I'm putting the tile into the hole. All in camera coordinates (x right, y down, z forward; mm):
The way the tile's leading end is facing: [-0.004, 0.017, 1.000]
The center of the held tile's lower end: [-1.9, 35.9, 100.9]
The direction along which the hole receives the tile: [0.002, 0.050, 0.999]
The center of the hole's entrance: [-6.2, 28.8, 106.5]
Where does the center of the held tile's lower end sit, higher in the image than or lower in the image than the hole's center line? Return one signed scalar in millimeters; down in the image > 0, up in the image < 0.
7.4
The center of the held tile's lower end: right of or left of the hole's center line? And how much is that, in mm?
4.3 mm right
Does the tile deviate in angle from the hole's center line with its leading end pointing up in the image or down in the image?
up
